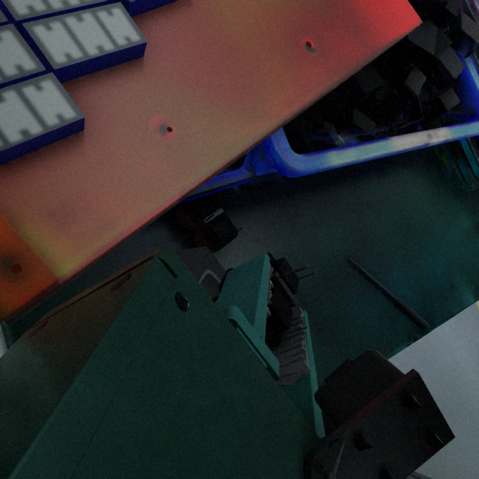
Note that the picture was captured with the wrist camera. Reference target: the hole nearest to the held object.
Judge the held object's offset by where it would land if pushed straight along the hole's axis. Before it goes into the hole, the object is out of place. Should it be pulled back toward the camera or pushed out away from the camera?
Pushed out
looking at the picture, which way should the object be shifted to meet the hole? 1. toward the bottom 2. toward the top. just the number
2
